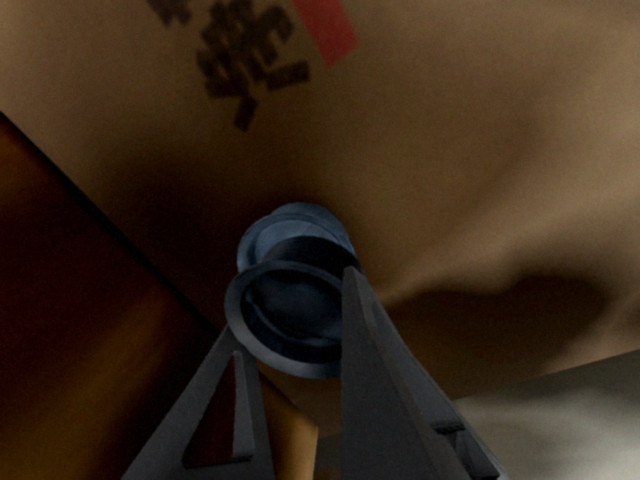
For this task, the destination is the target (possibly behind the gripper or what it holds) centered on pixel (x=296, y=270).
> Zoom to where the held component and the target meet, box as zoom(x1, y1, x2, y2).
zoom(180, 90, 440, 350)
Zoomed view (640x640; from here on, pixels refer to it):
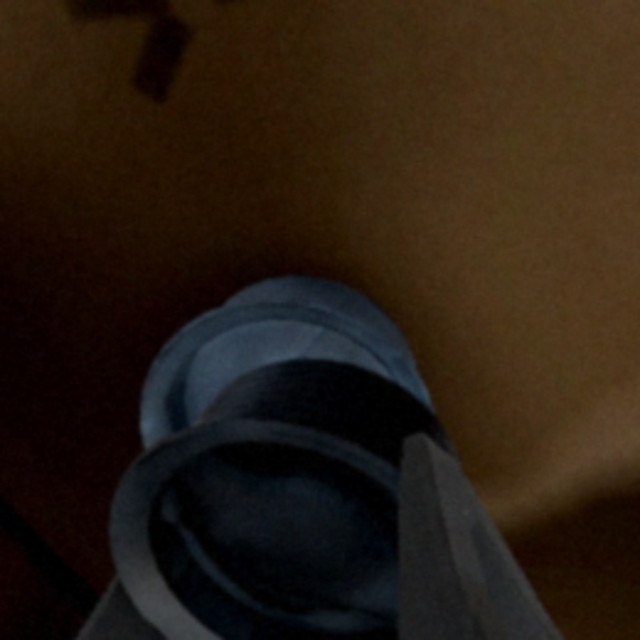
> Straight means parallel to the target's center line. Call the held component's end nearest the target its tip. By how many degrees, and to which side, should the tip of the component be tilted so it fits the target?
7° to the left
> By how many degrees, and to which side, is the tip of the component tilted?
7° to the right
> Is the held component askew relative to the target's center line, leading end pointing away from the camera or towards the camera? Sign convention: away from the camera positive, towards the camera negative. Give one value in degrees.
-5
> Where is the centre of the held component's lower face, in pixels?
[329, 475]
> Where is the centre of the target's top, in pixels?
[286, 443]
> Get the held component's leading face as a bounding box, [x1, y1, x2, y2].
[205, 356, 463, 573]
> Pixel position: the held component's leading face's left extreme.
[204, 432]
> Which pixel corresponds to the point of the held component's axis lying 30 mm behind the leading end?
[293, 564]
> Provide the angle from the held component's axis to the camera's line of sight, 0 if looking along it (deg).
41°
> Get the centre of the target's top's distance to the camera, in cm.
15.7 cm
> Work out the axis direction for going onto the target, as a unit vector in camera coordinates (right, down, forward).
[0.09, -0.43, 0.90]
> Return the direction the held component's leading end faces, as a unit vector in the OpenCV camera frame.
[0.22, -0.46, 0.86]
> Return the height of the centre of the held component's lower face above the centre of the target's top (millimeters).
5.2 mm
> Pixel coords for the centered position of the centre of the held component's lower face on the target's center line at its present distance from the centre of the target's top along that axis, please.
[282, 454]
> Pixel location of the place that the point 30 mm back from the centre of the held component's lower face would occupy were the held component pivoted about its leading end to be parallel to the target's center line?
[312, 561]
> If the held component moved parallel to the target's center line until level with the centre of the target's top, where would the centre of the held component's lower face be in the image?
[331, 463]
